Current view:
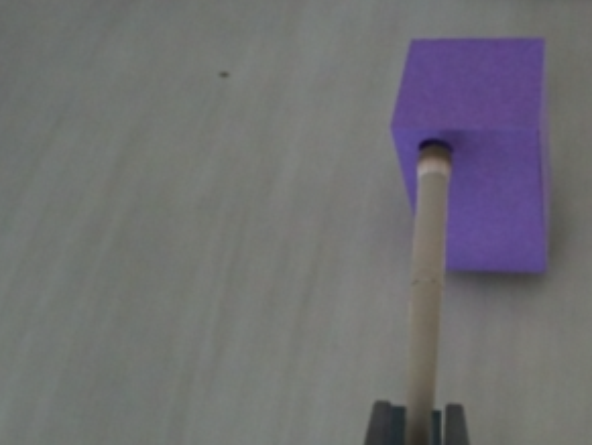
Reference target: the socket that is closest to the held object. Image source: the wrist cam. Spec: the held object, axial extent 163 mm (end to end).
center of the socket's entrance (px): [435, 148]
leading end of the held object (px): [435, 149]
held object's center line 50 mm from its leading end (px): [426, 286]
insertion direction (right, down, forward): [0.11, -0.83, 0.54]
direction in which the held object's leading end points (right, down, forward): [0.02, -0.80, 0.60]
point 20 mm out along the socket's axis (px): [427, 198]
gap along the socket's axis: 0.6 cm
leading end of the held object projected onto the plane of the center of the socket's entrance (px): [438, 134]
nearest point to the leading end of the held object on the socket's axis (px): [433, 163]
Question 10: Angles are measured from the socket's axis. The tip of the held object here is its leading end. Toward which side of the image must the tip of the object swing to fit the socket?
Right
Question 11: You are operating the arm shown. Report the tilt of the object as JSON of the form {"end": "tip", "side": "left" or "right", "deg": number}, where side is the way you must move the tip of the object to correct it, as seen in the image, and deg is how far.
{"end": "tip", "side": "right", "deg": 4}
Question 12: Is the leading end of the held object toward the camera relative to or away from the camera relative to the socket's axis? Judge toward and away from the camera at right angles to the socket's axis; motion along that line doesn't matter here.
toward
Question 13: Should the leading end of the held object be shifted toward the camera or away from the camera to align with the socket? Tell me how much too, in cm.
away, 0.7 cm
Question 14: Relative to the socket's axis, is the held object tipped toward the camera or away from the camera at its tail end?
toward
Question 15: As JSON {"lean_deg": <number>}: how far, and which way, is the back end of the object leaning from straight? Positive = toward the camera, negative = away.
{"lean_deg": 4}
